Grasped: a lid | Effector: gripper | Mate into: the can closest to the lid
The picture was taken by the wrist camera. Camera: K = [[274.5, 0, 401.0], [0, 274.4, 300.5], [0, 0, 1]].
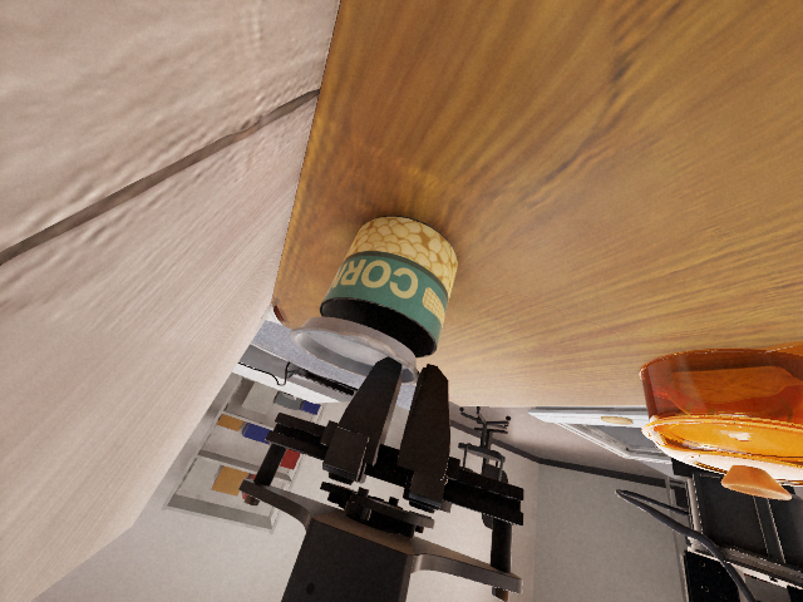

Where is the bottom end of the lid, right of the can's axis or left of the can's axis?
Left

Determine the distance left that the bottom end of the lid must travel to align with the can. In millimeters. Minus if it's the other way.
-6
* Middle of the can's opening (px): x=377, y=332
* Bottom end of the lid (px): x=360, y=345
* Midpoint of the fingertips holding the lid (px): x=412, y=367
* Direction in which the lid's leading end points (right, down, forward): [0.28, -0.84, 0.46]
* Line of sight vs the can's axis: 69°
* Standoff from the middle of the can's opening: 10 mm
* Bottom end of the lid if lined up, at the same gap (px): x=370, y=349
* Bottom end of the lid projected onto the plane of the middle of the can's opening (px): x=367, y=328
